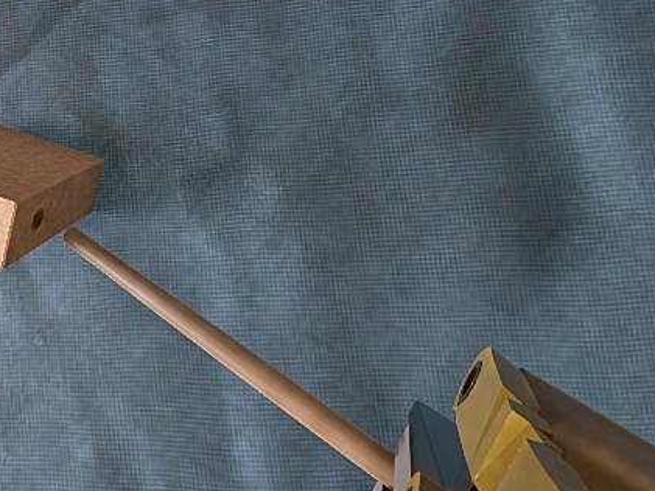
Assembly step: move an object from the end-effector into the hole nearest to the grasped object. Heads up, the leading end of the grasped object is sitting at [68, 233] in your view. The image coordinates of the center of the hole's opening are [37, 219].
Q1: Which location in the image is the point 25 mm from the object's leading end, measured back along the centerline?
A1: [134, 281]
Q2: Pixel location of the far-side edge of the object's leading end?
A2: [72, 235]
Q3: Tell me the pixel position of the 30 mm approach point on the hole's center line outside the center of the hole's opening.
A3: [137, 255]
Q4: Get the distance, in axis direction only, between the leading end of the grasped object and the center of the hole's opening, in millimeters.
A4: 6.7
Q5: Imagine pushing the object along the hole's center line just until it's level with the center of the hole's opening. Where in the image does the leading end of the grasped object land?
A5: [47, 225]
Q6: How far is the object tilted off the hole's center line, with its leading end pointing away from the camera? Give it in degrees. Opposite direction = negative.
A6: 11
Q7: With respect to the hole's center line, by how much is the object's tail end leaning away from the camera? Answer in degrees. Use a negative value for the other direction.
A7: -11
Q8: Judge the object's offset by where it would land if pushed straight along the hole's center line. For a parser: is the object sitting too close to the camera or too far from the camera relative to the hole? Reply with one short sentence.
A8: It is too far from the camera.
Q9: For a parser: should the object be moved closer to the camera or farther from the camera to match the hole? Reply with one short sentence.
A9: It should be moved closer to the camera.
